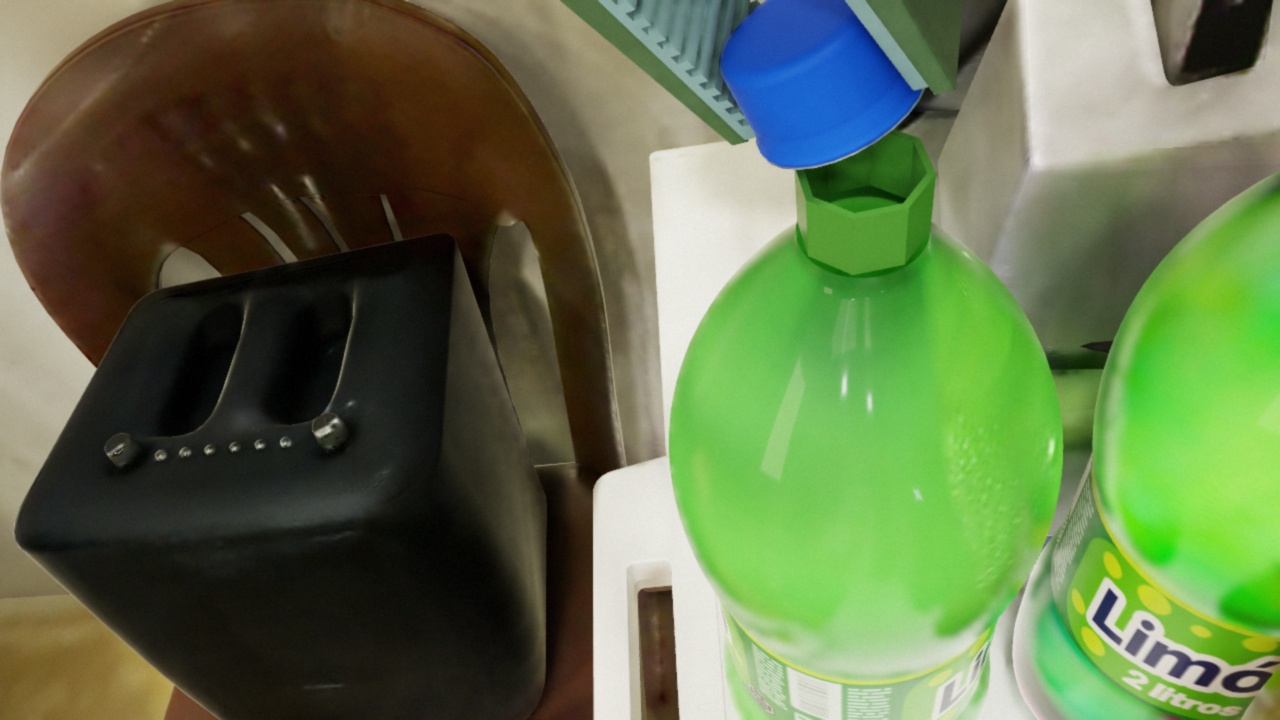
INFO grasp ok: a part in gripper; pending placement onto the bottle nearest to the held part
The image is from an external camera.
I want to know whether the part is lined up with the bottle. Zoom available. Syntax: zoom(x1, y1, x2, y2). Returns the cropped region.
zoom(720, 0, 1050, 330)
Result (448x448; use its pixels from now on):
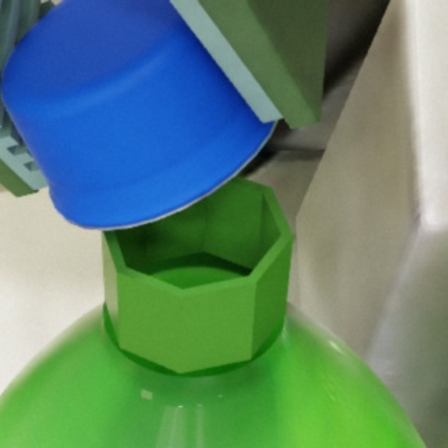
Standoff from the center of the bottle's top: 12.0 mm
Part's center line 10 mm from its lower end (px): (130, 82)
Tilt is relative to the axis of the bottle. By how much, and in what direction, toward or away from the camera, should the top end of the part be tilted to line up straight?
6° toward the camera
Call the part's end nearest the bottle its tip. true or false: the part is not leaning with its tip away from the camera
true
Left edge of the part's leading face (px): (52, 188)
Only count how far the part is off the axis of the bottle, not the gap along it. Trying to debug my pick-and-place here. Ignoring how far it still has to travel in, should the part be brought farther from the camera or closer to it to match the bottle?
Closer
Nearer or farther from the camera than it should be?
farther
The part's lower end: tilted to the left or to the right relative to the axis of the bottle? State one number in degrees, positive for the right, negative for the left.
+23
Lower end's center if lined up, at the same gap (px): (196, 158)
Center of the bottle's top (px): (195, 229)
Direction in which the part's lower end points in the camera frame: [0.52, 0.62, 0.59]
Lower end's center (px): (162, 144)
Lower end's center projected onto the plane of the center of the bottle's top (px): (163, 214)
